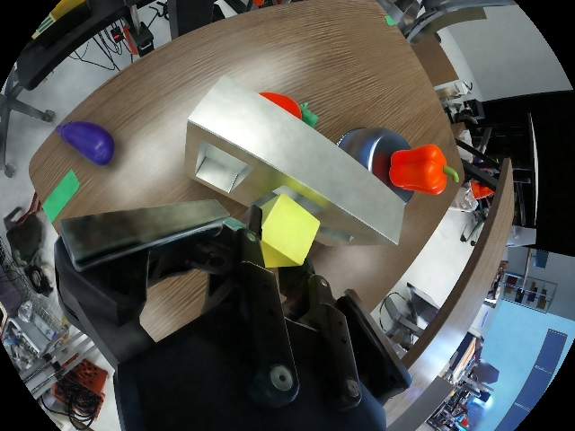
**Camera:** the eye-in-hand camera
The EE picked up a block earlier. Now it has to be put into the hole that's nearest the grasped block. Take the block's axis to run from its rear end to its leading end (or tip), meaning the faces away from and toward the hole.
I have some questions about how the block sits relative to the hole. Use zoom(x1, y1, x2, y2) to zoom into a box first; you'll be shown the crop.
zoom(240, 150, 380, 290)
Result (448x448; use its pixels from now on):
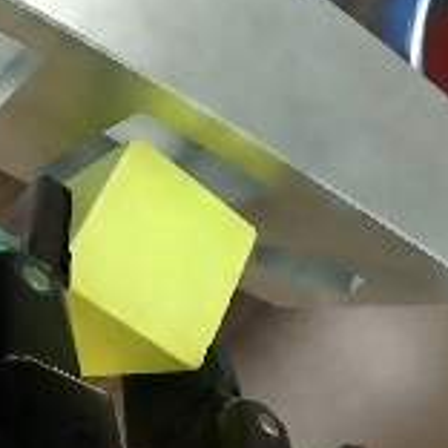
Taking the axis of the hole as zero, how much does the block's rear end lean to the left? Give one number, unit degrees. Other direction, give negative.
6
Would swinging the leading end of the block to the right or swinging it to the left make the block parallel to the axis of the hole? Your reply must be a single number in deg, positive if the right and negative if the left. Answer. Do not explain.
-6
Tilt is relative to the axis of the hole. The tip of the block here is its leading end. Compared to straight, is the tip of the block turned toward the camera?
No
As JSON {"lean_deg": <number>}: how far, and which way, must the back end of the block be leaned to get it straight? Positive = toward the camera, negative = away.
{"lean_deg": -11}
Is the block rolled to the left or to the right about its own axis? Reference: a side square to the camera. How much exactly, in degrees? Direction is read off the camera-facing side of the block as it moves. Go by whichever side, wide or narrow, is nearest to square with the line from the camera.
Right, 18°
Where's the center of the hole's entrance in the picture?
(138, 180)
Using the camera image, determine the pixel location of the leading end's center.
(120, 220)
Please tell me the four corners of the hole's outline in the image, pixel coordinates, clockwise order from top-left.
(32, 171), (141, 111), (281, 192), (136, 224)
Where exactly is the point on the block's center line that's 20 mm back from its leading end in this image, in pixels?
(78, 299)
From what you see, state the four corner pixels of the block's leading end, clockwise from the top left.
(15, 212), (136, 131), (261, 230), (110, 279)
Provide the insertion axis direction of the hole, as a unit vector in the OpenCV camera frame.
[0.34, -0.90, 0.29]
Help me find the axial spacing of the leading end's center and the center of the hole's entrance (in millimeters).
9 mm
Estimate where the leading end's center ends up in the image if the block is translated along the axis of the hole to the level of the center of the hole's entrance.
(135, 182)
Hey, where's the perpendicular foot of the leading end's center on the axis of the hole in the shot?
(123, 218)
